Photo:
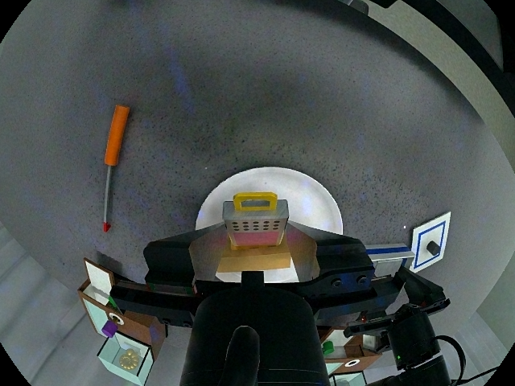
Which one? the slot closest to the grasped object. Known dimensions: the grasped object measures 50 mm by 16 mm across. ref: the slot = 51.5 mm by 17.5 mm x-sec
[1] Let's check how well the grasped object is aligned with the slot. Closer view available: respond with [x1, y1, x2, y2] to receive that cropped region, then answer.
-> [200, 150, 330, 280]
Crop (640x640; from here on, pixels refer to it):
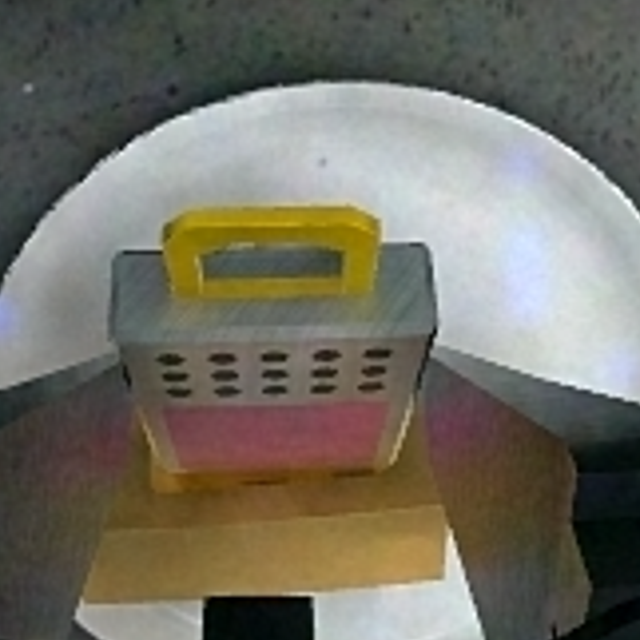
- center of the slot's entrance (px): [265, 447]
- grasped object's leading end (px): [276, 437]
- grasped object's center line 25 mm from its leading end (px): [275, 395]
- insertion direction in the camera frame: [0.11, 0.62, 0.77]
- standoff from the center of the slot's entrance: 4.9 mm
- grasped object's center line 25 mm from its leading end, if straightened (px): [261, 380]
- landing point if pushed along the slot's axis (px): [279, 446]
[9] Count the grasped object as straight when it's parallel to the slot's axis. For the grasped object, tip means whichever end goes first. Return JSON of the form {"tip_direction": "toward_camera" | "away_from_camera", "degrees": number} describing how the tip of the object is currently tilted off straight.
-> {"tip_direction": "away_from_camera", "degrees": 9}
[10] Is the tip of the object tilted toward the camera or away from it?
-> away
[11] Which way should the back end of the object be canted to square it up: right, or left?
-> It should be canted left.
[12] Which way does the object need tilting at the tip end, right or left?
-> Right
